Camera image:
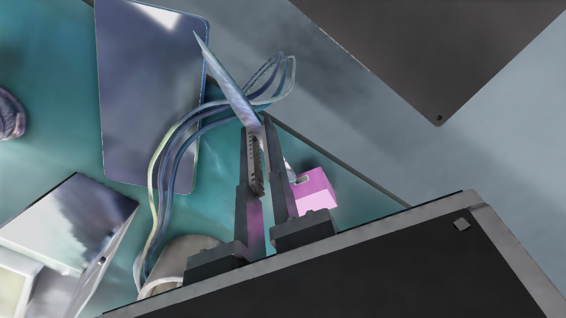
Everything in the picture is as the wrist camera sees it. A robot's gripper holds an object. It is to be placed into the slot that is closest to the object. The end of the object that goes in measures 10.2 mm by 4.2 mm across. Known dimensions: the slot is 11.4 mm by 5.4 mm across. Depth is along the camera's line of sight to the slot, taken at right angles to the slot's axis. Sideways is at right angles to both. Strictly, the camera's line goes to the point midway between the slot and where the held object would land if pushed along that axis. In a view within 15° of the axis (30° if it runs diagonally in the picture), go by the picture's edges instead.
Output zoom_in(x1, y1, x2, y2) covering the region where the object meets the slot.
zoom_in(240, 120, 340, 220)
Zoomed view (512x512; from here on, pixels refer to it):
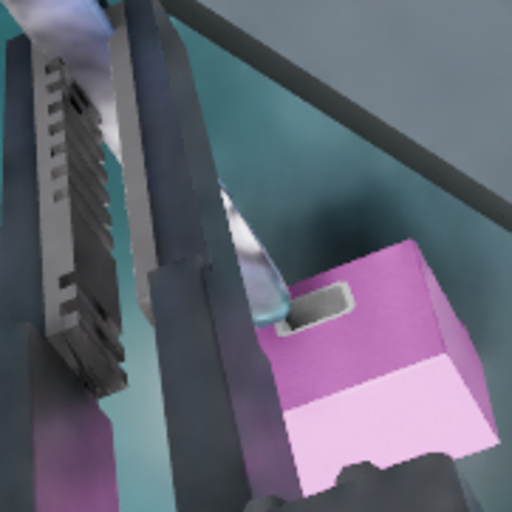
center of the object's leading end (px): (271, 317)
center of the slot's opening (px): (312, 308)
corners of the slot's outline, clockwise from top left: (277, 308), (341, 283), (348, 309), (283, 334)
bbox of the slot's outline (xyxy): [277, 283, 348, 334]
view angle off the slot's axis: 39 degrees
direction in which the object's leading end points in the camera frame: [0.40, 0.60, 0.69]
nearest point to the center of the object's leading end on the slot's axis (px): (308, 302)
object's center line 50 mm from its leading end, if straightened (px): (133, 127)
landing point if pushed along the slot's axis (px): (275, 323)
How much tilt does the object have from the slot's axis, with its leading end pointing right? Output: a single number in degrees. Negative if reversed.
-1
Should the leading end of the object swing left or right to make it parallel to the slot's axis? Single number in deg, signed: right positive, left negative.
1
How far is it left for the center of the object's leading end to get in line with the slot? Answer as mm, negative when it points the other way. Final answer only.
-6.2
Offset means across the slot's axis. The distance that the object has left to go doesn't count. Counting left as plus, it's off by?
6.2 mm
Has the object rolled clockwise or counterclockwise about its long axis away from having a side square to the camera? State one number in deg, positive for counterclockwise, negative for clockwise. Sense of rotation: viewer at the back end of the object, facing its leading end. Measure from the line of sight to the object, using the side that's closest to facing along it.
-19
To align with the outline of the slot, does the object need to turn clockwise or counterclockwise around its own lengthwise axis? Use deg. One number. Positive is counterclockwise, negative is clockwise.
0
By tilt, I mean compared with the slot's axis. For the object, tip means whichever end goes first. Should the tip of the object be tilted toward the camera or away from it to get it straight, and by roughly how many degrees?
Away from the camera, 2°
